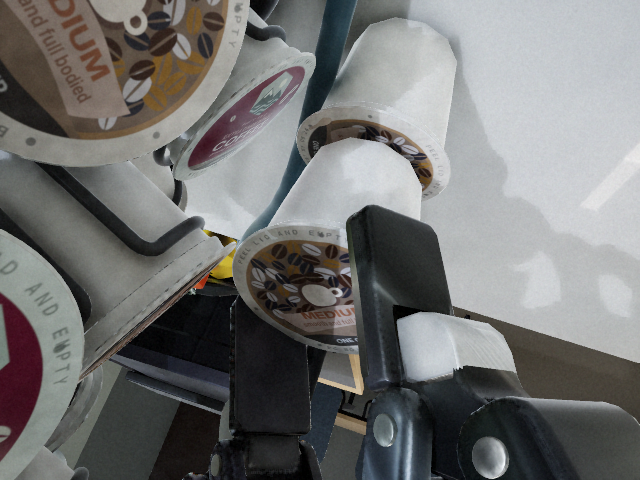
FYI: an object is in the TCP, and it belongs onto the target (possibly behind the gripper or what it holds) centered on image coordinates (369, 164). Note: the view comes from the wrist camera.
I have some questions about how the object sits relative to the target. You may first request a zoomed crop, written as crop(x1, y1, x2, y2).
crop(200, 30, 520, 350)
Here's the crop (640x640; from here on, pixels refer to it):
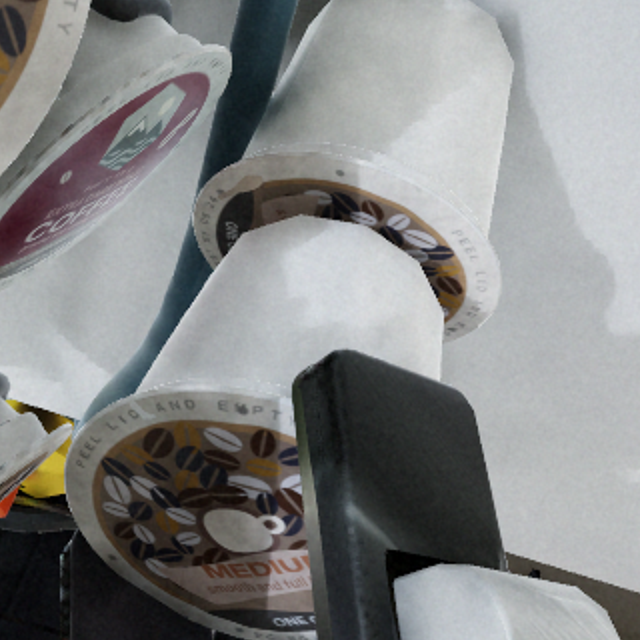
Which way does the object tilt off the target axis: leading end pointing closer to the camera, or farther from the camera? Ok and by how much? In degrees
19.1° farther
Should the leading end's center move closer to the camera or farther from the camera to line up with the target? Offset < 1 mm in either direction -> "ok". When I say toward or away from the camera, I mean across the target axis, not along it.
ok
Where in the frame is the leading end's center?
[324, 313]
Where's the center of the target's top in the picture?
[339, 269]
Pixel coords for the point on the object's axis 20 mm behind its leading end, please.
[296, 400]
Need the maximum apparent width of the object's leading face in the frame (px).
234
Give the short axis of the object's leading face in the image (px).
179
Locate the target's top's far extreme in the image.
[316, 341]
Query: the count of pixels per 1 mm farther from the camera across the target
3.4
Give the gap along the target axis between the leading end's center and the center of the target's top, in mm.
8.5
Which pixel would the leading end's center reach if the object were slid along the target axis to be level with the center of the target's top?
[339, 269]
